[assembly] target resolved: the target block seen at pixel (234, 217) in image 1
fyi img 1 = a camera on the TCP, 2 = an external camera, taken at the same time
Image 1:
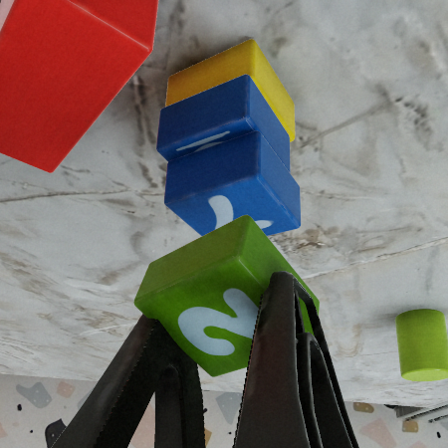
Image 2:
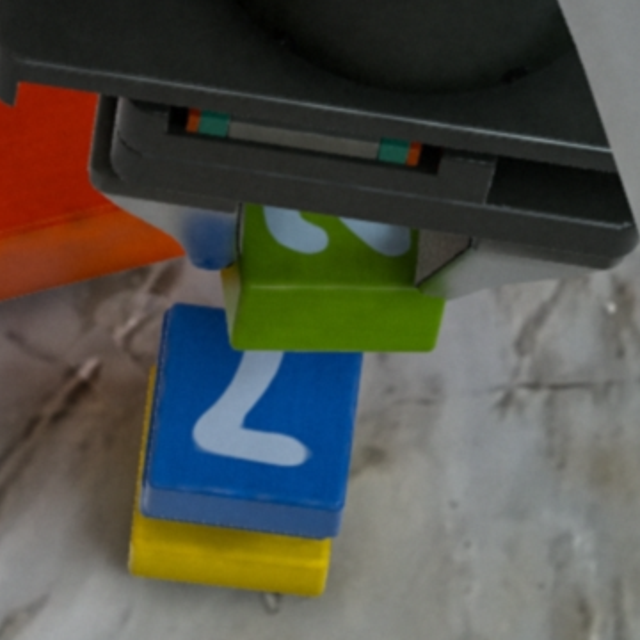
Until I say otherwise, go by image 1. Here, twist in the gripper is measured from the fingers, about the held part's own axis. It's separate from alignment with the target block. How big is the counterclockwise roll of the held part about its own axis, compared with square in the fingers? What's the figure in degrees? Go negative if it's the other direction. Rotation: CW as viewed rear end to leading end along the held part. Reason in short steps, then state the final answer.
Across its leading end, its midline runs from (194, 237) to (269, 319)
Square in the fingers, that would run from (204, 233) to (259, 322)
So it's rolled about 11° counterclockwise
So: 11
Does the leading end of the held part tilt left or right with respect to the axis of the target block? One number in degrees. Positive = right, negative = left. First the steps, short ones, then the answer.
Leading end at (234, 280)
10 mm back along its center line: (226, 312)
If it were straight, that would be at (232, 322)
The difference has a component of 6.9 px left
At about 4.61 px/mm, that's 6.9 / 4.61 = 1.5 mm
Its rear end leans asin(1.5 / 10) = 9° that way, so its leading end points right
So: 9
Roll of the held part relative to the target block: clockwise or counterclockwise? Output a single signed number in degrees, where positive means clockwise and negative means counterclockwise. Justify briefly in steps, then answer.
Across its leading end, its midline runs from (194, 237) to (269, 319)
Matched to the target block, that would run from (204, 233) to (260, 322)
So it's rolled about 10° counterclockwise
So: -10
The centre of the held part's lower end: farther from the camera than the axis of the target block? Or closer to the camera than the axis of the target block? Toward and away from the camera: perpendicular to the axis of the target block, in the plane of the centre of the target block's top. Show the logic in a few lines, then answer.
Image 1: leading end at (234, 280), target block at (234, 217)
Image 2: leading end at (321, 278), target block at (257, 403)
Let g be the gap along the axis, d the offset away from image 1's camera, and s the offset to the right in image 1
s ≈ 0.4 mm
In image 1 it looks 14.2 mm out along the axis: 0.85 g + 0.52 d = 14.2
In image 2 it looks 18.4 mm out along the axis: 0.33 g - 0.83 d - 0.45 s = 18.4
Solving: g = 24.5 mm, d = -12.7 mm
So: closer
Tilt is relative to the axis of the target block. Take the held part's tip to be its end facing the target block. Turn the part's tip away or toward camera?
toward
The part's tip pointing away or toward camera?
away
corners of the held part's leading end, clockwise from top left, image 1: (147, 261), (248, 209), (322, 300), (222, 336)
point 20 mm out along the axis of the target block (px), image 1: (232, 285)
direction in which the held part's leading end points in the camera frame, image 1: [0.21, -0.69, 0.69]
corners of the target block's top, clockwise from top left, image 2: (169, 299), (366, 322), (346, 509), (147, 486)
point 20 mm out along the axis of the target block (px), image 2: (264, 357)
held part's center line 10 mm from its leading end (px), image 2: (331, 229)
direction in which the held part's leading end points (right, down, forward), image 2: [-0.12, 0.66, 0.74]
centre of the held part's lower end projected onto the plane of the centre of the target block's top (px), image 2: (312, 336)
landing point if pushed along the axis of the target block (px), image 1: (236, 190)
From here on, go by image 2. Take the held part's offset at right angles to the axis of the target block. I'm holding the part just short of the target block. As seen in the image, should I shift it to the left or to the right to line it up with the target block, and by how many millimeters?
To the left, 6.2 mm
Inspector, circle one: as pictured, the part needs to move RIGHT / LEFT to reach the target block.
Left
